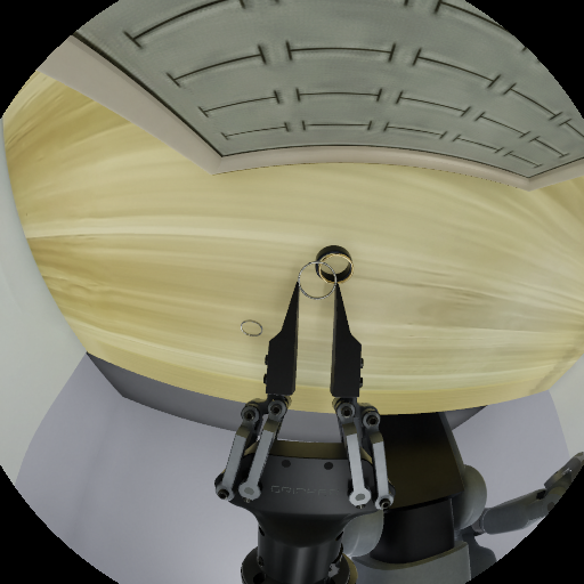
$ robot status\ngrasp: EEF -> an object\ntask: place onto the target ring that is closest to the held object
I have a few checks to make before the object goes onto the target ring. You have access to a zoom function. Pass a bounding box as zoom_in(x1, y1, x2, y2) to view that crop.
zoom_in(260, 210, 400, 350)
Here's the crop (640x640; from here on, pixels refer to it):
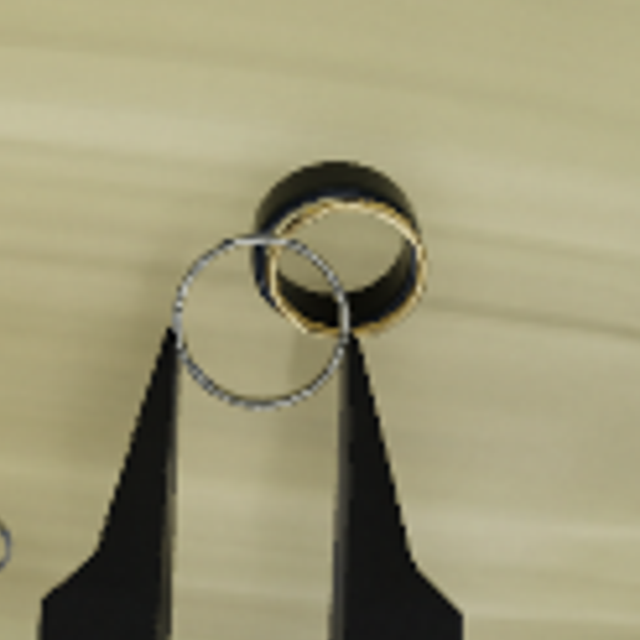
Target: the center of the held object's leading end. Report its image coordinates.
(261, 320)
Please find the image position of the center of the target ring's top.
(348, 275)
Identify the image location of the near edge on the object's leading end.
(253, 232)
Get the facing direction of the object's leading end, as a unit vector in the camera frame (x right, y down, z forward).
[0.11, -0.22, 0.97]
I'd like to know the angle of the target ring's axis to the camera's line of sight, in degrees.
33°
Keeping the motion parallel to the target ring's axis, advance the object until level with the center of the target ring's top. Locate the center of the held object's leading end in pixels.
(260, 258)
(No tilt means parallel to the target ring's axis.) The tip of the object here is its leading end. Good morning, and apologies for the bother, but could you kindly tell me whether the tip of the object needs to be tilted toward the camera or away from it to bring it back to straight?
Toward
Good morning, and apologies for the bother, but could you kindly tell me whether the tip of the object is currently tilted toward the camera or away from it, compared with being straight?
Away
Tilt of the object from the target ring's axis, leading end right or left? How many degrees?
Left, 2°
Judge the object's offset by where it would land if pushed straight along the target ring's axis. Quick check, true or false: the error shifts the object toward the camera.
True
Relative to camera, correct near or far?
Far
